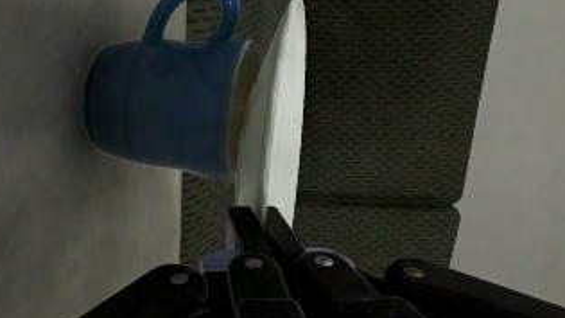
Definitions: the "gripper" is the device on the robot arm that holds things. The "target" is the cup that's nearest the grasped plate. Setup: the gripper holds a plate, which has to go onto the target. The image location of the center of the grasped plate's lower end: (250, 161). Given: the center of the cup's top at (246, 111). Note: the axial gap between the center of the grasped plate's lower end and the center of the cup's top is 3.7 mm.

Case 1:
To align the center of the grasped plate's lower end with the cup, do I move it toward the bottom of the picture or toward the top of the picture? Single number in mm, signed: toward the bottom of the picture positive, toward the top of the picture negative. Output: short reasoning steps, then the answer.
Leading end at (250, 161), cup at (246, 111)
Gap along the axis ≈ 3.7 mm
Pushed straight on, it lands at (242, 160)
Its miss has a component of 49.0 px toward the bottom of the picture
Scale that way ≈ 2.3 px/mm
Offset = 49.0 / 2.3 = 21.3 mm
=> -21.3
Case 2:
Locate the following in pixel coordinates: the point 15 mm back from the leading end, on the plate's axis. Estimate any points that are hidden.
(286, 165)
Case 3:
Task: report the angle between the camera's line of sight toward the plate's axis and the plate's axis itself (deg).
82°
